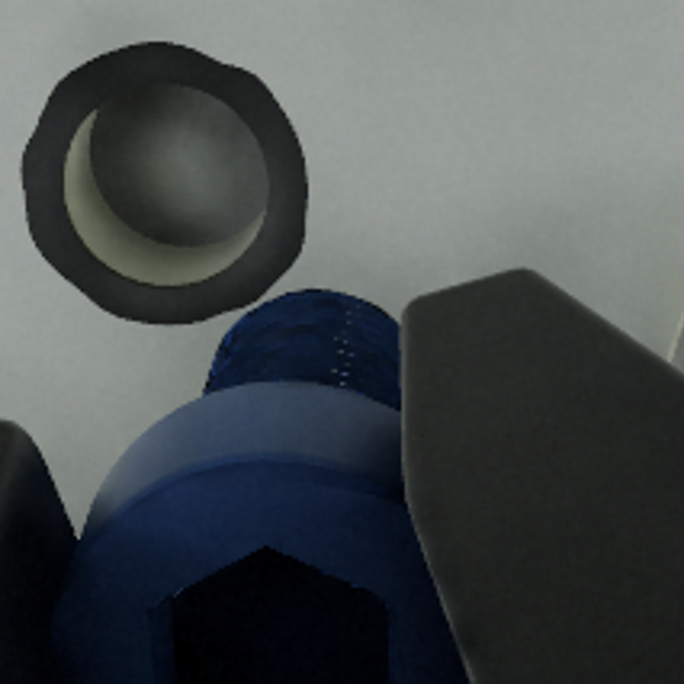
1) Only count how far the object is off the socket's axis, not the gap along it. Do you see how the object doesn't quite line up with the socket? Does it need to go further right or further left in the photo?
It needs to go further left.
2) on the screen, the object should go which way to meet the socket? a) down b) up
b
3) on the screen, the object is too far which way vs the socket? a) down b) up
a
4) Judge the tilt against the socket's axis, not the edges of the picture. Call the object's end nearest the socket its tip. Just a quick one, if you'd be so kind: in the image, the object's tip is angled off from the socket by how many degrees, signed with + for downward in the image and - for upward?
-2.3°
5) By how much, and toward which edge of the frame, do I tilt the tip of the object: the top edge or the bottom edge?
2.3° toward the bottom edge
